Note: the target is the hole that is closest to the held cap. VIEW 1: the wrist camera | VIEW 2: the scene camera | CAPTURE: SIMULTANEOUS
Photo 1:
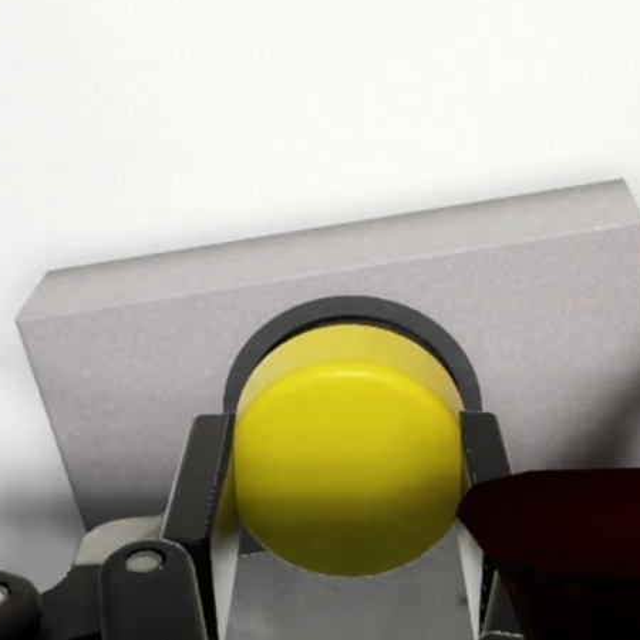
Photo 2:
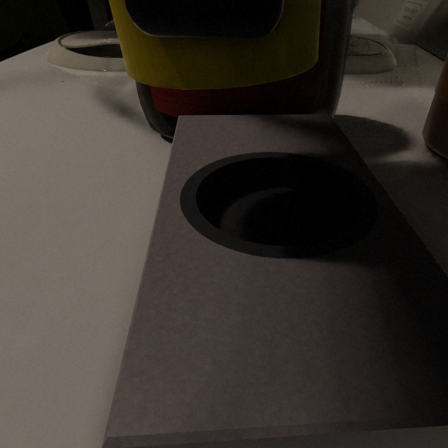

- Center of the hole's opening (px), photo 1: (353, 412)
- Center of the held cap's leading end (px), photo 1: (351, 430)
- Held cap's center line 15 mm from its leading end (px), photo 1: (346, 473)
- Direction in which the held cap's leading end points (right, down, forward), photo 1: [-0.01, -0.34, 0.94]
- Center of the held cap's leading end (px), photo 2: (222, 61)
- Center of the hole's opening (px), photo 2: (277, 193)
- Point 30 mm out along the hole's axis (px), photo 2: (288, 68)
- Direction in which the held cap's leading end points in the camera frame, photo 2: [0.05, 0.74, 0.68]
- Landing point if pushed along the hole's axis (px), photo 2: (226, 188)
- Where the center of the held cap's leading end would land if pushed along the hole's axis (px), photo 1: (357, 350)
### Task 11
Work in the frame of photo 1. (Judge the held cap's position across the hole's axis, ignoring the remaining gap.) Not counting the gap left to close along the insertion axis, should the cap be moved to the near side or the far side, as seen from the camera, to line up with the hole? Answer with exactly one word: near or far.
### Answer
far
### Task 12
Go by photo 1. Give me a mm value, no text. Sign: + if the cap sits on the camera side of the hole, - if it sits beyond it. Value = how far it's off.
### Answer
14.1
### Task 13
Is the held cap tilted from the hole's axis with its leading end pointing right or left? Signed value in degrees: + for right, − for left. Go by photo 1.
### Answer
1
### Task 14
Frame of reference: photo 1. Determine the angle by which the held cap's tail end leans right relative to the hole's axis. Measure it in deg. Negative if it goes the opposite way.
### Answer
-1
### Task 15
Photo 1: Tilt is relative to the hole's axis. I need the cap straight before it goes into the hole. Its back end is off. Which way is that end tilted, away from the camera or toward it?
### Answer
Toward the camera.
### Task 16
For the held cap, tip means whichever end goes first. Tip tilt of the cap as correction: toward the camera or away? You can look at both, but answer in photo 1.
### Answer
As correction, the tip should be tilted 4° toward the camera.
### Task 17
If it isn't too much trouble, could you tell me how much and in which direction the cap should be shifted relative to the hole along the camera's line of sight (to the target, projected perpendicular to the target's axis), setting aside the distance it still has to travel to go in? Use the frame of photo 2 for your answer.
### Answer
2.2 mm toward the camera
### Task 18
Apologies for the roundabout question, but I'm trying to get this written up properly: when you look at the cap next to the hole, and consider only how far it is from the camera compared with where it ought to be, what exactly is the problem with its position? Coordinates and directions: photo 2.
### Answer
It's too far from the camera
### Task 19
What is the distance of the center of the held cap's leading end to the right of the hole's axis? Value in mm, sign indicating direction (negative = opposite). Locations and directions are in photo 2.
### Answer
-13.9
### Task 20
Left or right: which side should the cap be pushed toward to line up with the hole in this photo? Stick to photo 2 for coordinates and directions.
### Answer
right
